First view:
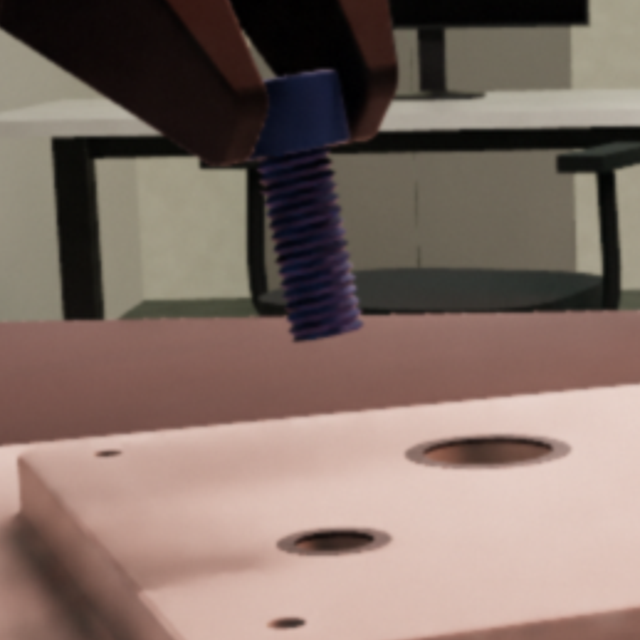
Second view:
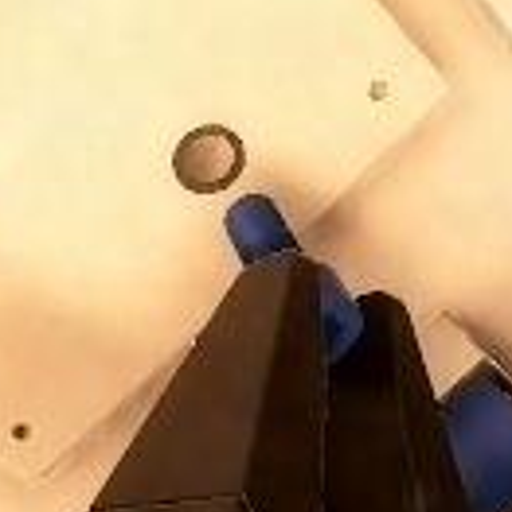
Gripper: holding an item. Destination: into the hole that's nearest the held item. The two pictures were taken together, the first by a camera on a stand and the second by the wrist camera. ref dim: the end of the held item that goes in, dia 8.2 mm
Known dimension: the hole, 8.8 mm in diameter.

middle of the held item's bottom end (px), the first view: (327, 333)
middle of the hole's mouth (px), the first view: (334, 540)
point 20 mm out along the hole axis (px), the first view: (326, 362)
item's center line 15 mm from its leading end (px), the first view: (299, 197)
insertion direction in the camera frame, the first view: [0.02, 0.98, 0.18]
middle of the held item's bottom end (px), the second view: (249, 215)
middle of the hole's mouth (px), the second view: (209, 160)
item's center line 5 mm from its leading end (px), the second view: (259, 235)
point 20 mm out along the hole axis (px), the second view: (242, 208)
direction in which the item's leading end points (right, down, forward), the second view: [-0.32, -0.48, 0.82]
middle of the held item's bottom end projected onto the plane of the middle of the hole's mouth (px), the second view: (210, 158)
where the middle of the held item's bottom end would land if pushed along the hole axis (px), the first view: (336, 541)

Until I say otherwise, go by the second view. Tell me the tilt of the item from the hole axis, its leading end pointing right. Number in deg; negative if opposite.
-1

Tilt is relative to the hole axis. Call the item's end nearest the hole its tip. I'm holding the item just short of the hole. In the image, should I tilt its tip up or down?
Down

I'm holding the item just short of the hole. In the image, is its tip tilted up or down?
Up
